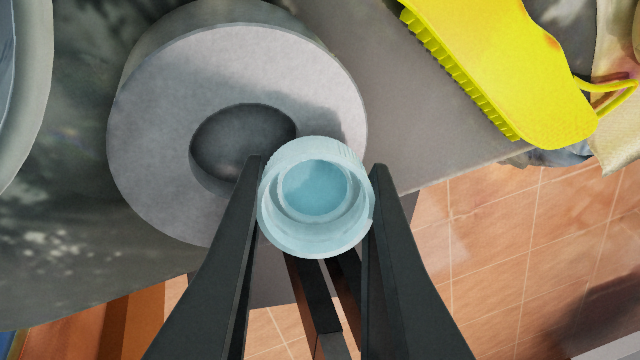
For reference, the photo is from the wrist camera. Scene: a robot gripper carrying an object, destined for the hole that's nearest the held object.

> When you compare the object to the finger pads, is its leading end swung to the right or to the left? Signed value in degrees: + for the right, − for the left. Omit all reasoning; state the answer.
0
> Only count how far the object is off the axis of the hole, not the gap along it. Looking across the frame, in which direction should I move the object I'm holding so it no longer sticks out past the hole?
To the left.
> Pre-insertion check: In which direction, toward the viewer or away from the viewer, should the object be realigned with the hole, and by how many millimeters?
Toward the viewer, 13 mm
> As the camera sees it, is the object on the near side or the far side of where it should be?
the far side
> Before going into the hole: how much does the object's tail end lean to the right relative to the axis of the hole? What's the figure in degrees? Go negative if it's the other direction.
-11
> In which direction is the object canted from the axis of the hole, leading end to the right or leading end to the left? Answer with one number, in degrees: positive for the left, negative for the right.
-11
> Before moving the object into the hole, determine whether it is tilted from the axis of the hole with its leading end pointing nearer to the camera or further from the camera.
further
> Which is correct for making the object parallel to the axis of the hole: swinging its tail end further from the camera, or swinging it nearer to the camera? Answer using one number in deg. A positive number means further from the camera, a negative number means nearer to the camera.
13
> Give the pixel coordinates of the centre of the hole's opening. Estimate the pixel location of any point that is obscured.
[248, 155]
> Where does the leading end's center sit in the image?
[314, 182]
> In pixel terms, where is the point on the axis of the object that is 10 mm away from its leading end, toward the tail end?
[315, 198]
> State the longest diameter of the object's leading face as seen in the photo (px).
102 px
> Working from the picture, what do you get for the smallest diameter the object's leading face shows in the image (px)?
92 px
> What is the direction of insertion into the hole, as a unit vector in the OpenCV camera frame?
[-0.26, -0.56, 0.79]
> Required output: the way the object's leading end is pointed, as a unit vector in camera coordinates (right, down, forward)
[-0.03, -0.42, 0.91]
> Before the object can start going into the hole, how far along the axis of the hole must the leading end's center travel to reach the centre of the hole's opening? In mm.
6 mm
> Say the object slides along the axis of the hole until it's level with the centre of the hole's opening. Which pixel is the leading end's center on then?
[309, 172]
